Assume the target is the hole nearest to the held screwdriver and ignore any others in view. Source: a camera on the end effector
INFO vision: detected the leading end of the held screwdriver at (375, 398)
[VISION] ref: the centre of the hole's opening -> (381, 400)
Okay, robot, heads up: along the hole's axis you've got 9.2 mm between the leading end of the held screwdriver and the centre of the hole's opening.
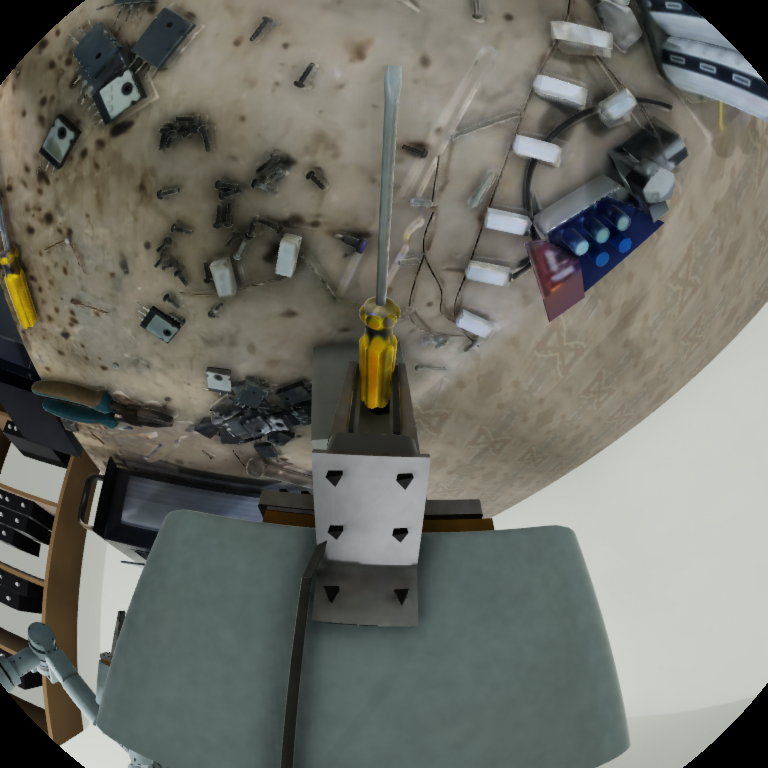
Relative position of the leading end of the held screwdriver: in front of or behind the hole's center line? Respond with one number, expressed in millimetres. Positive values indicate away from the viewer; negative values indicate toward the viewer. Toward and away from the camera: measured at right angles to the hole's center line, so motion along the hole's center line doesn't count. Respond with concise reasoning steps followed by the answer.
Leading end at (375, 398), hole at (381, 400)
Gap along the axis ≈ 9.2 mm
Pushed straight in, it lands at (375, 407)
Its miss has a component of 7.5 px toward the viewer
Scale that way ≈ 1.32 px/mm
Offset = 7.5 / 1.32 = 5.7 mm
=> -5.7
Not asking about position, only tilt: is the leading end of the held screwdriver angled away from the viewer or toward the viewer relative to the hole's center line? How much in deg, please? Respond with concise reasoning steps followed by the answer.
Leading end at (375, 398)
50 mm back along its center line: (378, 336)
If it were straight, that would be at (376, 337)
The difference has a component of 1.2 px away from the viewer
At about 1.43 px/mm, that's 1.2 / 1.43 = 0.8 mm
Its back end leans asin(0.8 / 50) = 1° that way, so its leading end points toward the viewer
=> 1° toward
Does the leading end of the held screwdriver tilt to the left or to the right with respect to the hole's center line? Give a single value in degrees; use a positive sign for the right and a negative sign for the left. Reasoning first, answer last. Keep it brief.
Leading end at (375, 398)
50 mm back along its center line: (378, 336)
If it were straight, that would be at (376, 337)
The difference has a component of 1.6 px to the right
At about 2.08 px/mm, that's 1.6 / 2.08 = 0.8 mm
Its back end leans asin(0.8 / 50) = 1° that way, so its leading end points to the left
=> -1
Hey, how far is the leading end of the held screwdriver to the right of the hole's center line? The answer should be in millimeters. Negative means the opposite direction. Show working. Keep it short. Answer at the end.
Leading end at (375, 398), hole at (381, 400)
Gap along the axis ≈ 9.2 mm
Pushed straight in, it lands at (375, 407)
Its miss has a component of 6.2 px to the left
Scale that way ≈ 1.61 px/mm
Offset = 6.2 / 1.61 = 3.9 mm
=> -3.9
